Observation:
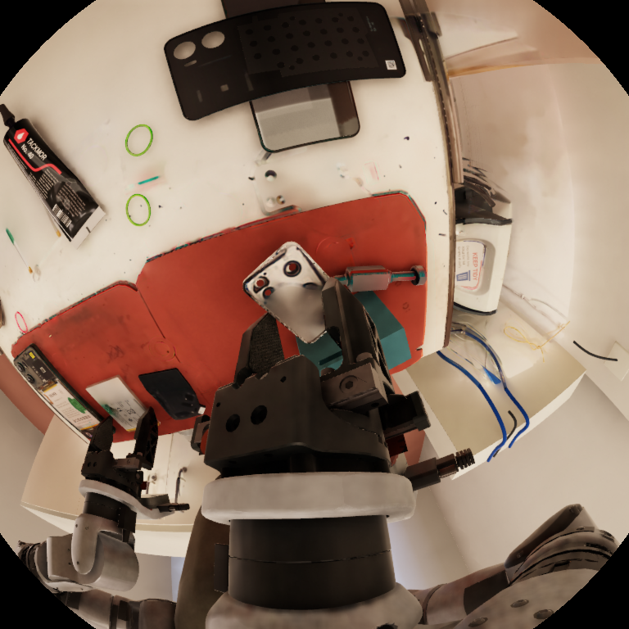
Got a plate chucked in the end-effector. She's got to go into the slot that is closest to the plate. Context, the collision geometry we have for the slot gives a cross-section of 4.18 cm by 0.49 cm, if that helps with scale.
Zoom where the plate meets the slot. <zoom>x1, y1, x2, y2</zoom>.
<zoom>220, 220, 430, 430</zoom>
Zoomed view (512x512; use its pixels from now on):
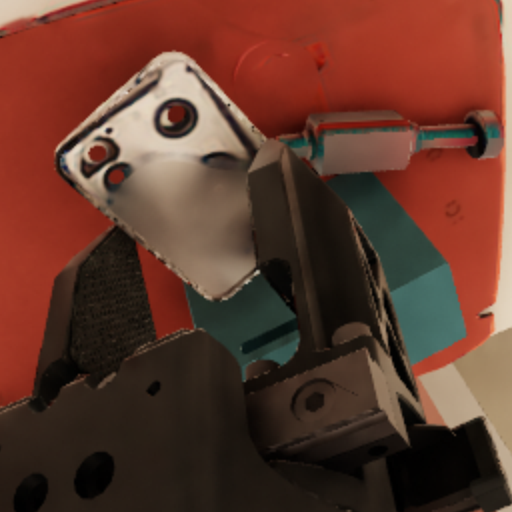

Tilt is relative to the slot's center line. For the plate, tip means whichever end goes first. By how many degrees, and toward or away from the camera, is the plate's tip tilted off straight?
3 degrees, away from the camera.

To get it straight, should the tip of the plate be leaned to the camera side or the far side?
Lean it 3° to the camera side.

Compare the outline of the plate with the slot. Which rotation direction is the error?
Counterclockwise

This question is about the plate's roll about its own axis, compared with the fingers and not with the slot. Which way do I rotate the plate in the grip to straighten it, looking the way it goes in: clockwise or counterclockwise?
clockwise

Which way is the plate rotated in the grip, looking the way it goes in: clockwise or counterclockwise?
counterclockwise

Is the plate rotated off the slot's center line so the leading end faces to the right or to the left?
right

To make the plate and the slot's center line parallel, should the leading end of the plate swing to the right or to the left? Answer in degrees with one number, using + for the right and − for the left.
-14
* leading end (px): (272, 258)
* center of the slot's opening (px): (305, 318)
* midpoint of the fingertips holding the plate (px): (200, 184)
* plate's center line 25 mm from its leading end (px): (215, 203)
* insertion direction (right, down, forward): [0.41, 0.73, 0.55]
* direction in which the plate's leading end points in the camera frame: [0.60, 0.57, 0.57]
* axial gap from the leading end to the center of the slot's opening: 24.9 mm
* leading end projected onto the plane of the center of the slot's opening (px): (304, 319)
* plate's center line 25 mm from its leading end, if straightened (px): (234, 186)
